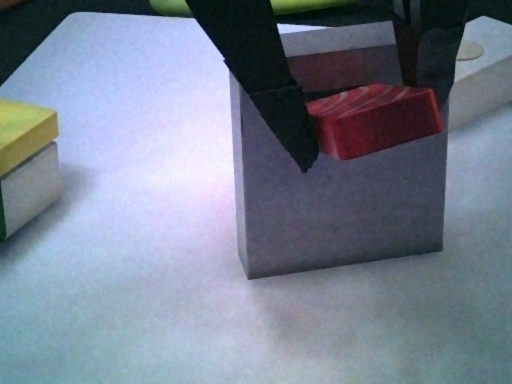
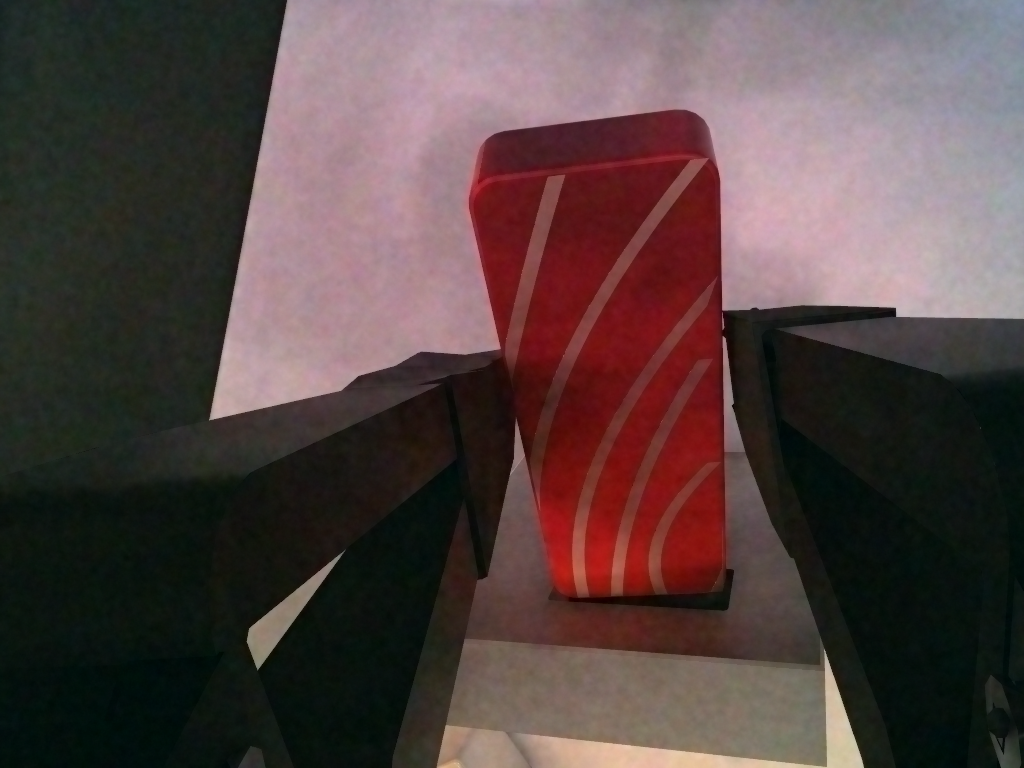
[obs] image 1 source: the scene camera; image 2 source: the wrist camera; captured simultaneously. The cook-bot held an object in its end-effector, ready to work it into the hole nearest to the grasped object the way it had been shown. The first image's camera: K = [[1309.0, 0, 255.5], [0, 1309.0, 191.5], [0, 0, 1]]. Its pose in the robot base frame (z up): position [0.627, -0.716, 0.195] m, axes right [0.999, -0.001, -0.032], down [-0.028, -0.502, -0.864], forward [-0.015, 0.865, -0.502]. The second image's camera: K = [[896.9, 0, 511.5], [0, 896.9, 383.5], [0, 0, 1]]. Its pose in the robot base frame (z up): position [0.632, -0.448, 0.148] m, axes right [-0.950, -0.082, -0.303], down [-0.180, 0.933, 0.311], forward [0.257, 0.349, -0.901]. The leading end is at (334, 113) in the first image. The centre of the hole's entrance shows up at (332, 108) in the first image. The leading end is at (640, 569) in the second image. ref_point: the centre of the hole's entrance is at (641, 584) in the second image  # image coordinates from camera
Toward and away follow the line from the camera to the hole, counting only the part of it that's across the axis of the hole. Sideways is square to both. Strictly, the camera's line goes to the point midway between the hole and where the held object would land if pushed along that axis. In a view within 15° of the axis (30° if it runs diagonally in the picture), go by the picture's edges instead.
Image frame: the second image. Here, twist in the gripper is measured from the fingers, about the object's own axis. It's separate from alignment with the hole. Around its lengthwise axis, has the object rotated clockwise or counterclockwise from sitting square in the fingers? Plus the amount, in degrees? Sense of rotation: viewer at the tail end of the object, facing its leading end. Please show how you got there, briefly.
Across its leading end, its midline runs from (562, 572) to (719, 565)
Square in the fingers, that would run from (562, 573) to (719, 564)
So it's rolled about 1° clockwise
Answer: clockwise, 1°
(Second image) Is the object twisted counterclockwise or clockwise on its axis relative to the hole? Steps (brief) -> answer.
Across its leading end, its midline runs from (562, 572) to (719, 565)
Matched to the hole, that would run from (564, 561) to (719, 577)
So it's rolled about 10° counterclockwise
Answer: counterclockwise
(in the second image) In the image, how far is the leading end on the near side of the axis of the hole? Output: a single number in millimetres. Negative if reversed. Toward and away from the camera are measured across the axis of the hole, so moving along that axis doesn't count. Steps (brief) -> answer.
The second image: leading end at (640, 569), hole at (641, 584)
The first image: leading end at (334, 113), hole at (332, 108)
Let g be the gap along the axis, d the offset away from the second image's camera, and s the offset to the right in the second image
s ≈ 0.0 mm
In the second image it looks 2.4 mm out along the axis: 0.87 g + 0.5 d = 2.4
In the first image it looks 1.7 mm out along the axis: 0.5 g + 0.83 d - 0.22 s = 1.7
Solving: g = 2.4 mm, d = 0.6 mm
Answer: -0.6
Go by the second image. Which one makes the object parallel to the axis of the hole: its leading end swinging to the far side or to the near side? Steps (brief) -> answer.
If it were straight, the object would be seen about 61° from end-on
It's seen about 36° from end-on
Its tail end leans 61 - 36 = 25° to the near side, so its leading end points to the far side
Answer: near side
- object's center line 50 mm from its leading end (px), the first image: (368, 120)
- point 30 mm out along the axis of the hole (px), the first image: (360, 154)
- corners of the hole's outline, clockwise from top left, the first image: (285, 94), (378, 83), (378, 121), (286, 133)
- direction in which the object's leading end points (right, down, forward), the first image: [-0.11, -0.10, 0.99]
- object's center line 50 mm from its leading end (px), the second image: (611, 325)
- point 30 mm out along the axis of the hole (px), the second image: (625, 408)
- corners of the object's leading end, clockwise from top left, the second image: (563, 546), (716, 538), (723, 594), (561, 600)
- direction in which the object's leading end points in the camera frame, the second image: [0.16, 0.74, 0.65]
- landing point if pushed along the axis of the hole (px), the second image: (641, 582)
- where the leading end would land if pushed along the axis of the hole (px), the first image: (332, 109)
